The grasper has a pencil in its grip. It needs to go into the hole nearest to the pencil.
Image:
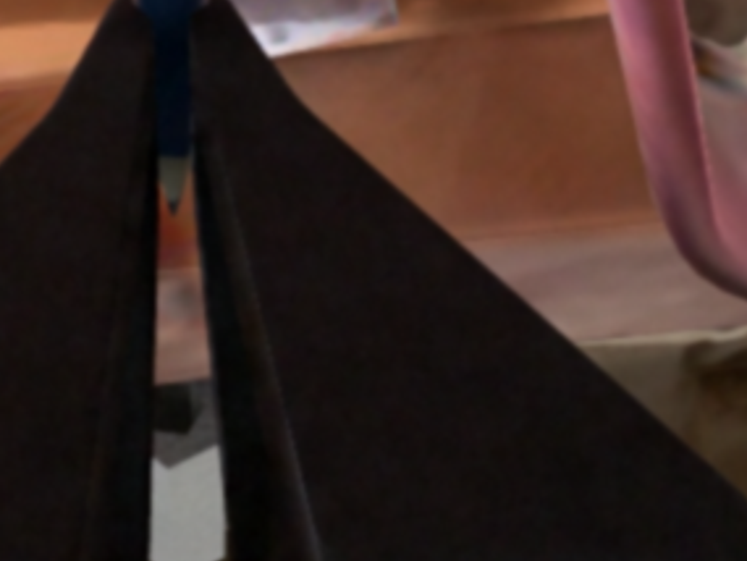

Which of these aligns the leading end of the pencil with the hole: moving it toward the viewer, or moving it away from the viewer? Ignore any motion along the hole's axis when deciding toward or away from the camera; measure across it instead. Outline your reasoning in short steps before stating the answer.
Leading end at (173, 213), hole at (173, 404)
Gap along the axis ≈ 54.3 mm
Pushed straight in, it lands at (183, 415)
Its miss has a component of 10.9 px toward the viewer
Scale that way ≈ 6.62 px/mm
Offset = 10.9 / 6.62 = 1.6 mm
Answer: away
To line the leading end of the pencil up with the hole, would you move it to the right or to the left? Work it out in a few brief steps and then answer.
Leading end at (173, 213), hole at (173, 404)
Gap along the axis ≈ 54.3 mm
Pushed straight in, it lands at (183, 415)
Its miss has a component of 10.3 px to the right
Scale that way ≈ 6.15 px/mm
Offset = 10.3 / 6.15 = 1.7 mm
Answer: left
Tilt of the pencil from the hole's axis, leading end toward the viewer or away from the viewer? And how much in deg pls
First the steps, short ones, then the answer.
Leading end at (173, 213)
30 mm back along its center line: (171, 74)
If it were straight, that would be at (165, 57)
The difference has a component of 16.7 px toward the viewer
At about 6.87 px/mm, that's 16.7 / 6.87 = 2.4 mm
Its rear end leans asin(2.4 / 30) = 5° that way, so its leading end points away from the viewer
Answer: away, 5°
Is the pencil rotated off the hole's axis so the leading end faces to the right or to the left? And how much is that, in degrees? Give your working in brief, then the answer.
Leading end at (173, 213)
30 mm back along its center line: (171, 74)
If it were straight, that would be at (165, 57)
The difference has a component of 4.7 px to the right
At about 8.78 px/mm, that's 4.7 / 8.78 = 0.5 mm
Its rear end leans asin(0.5 / 30) = 1° that way, so its leading end points to the left
Answer: left, 1°
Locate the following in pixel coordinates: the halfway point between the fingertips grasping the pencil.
(169, 14)
